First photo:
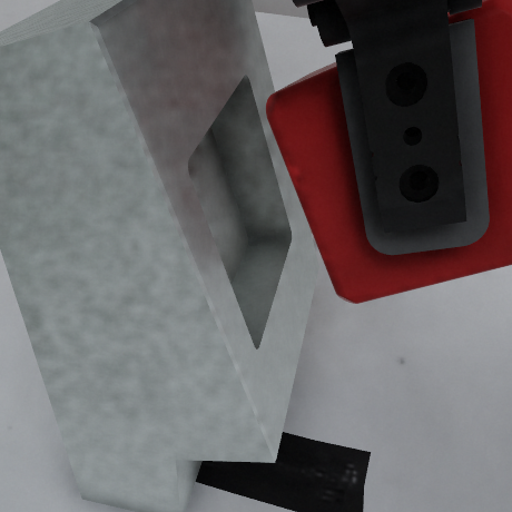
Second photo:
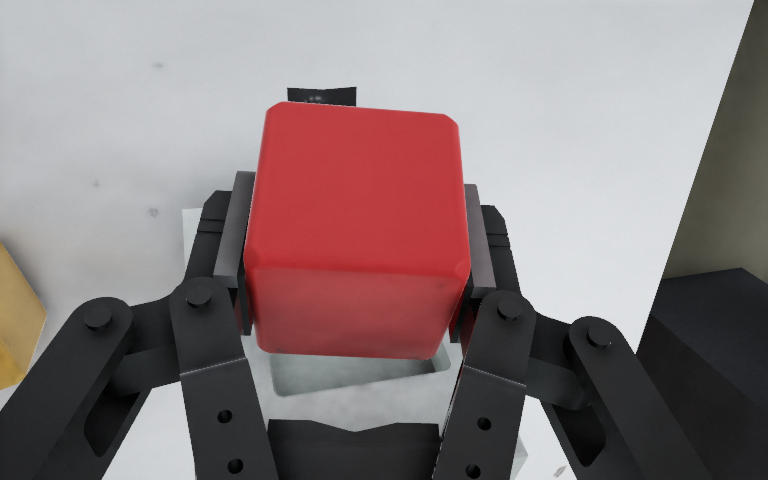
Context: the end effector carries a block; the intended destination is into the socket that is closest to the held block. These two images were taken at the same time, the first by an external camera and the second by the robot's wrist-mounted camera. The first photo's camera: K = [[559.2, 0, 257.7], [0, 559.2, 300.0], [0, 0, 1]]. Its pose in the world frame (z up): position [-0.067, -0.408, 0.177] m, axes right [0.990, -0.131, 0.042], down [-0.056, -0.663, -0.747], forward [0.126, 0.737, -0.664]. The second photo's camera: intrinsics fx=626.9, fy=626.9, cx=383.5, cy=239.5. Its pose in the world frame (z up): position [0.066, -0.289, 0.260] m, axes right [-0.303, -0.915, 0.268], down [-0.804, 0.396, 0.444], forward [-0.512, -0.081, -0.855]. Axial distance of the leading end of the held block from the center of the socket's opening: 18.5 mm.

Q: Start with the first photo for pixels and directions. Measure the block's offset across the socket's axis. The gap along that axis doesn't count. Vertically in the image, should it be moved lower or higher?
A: Lower

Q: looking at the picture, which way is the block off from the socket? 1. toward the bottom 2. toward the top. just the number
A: 2

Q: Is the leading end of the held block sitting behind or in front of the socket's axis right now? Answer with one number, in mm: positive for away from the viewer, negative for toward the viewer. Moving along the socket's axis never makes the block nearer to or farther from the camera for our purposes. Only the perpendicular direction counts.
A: -0.3

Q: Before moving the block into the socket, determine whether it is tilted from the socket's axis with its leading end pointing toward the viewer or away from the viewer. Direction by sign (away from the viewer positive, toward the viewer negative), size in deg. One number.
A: +2

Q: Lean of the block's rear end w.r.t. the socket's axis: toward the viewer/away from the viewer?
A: Toward

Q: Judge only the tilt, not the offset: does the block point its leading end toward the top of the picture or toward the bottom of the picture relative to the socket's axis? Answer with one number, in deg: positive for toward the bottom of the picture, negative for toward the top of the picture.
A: +11

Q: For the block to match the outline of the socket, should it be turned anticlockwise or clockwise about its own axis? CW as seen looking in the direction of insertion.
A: Anticlockwise

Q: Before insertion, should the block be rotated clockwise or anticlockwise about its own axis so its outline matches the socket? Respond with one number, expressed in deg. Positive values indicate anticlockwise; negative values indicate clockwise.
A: +13

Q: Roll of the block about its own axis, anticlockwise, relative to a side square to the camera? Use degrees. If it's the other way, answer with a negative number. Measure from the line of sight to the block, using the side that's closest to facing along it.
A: +11
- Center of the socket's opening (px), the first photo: (252, 208)
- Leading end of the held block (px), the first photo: (320, 182)
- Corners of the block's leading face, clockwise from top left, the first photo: (257, 102), (304, 76), (361, 236), (339, 310)
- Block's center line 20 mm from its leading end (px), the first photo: (401, 154)
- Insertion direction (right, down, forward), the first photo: [-0.94, 0.07, 0.34]
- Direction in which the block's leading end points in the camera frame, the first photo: [-0.88, 0.24, 0.40]
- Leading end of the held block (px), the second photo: (350, 282)
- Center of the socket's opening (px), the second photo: (348, 312)
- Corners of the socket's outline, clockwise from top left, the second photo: (254, 260), (405, 244), (453, 369), (274, 398)
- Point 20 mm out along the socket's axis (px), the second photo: (353, 269)
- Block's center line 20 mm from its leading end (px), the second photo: (354, 244)
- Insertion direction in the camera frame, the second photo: [-0.11, 0.71, 0.70]
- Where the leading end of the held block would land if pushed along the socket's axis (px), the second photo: (345, 322)
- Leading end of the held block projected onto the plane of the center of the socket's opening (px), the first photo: (249, 193)
